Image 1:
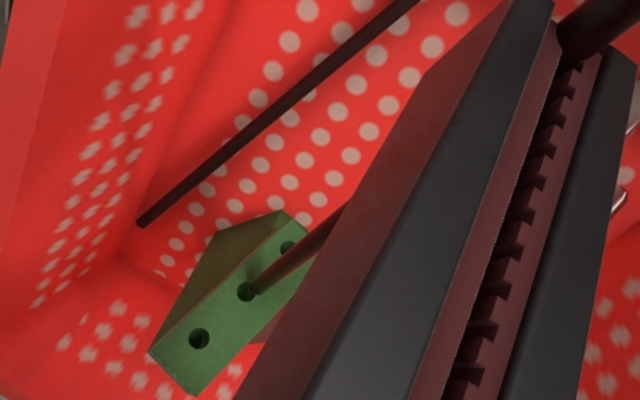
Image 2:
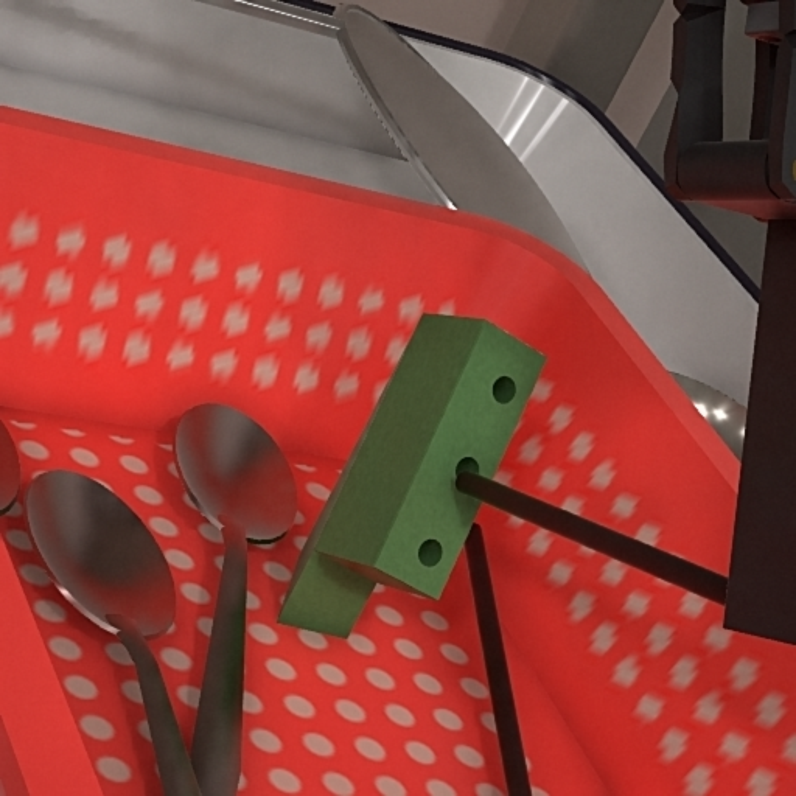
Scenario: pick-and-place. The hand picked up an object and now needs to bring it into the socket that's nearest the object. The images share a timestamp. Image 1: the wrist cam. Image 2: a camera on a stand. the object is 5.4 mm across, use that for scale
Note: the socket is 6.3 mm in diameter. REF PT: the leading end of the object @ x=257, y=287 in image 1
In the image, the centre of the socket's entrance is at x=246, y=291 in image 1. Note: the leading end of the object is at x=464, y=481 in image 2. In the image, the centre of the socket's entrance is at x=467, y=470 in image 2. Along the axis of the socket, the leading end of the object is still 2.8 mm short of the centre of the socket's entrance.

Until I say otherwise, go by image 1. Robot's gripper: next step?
Swing the object's rear end 2° left and 6° down in the image, pivoting on its leading end. Move the object 2.9 mm left and 1.3 mm down in the image. Then guide it straight in.
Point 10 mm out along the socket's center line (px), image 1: x=253, y=287
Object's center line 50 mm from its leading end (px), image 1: x=317, y=240
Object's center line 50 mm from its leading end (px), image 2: x=591, y=535
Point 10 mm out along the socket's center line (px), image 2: x=491, y=475
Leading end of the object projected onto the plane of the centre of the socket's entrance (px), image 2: x=458, y=480
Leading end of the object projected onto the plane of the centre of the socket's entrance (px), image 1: x=255, y=288
